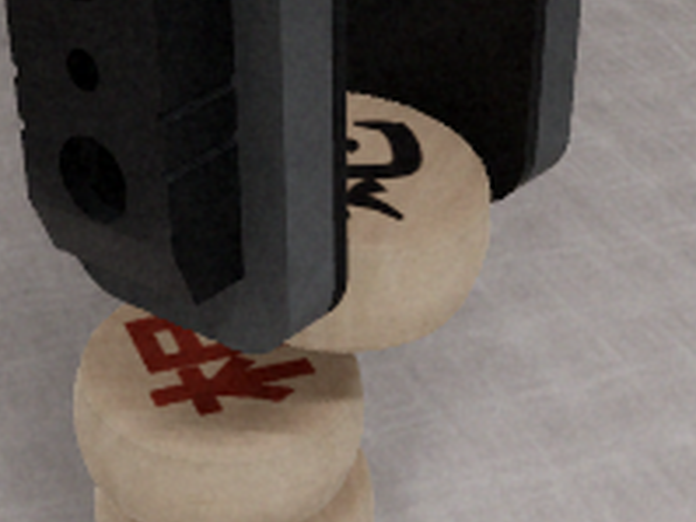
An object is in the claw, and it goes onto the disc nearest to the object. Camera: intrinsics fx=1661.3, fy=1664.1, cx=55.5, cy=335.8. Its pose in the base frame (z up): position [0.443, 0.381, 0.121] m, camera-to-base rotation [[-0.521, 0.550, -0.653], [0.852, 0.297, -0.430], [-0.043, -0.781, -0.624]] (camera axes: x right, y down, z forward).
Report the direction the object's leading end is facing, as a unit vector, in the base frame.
[0.04, -0.06, -1.00]
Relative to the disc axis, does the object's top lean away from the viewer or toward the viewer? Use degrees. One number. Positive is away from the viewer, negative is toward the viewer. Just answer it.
1
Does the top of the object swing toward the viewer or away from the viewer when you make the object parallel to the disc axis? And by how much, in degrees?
Toward, 1°
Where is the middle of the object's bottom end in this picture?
[323, 270]
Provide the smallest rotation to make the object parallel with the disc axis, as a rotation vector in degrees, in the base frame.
[4, 2, 0]
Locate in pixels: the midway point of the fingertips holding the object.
[324, 148]
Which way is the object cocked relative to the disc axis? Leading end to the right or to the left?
Left
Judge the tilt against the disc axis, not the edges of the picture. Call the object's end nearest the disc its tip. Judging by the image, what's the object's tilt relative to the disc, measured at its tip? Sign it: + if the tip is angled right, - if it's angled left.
-4°
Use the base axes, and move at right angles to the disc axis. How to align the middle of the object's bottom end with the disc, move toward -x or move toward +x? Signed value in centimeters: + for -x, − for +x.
-0.7
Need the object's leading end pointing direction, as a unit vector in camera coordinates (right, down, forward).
[-0.03, 0.78, 0.62]
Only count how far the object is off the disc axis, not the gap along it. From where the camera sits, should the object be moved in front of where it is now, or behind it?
in front
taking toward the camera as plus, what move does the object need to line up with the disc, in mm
+4 mm
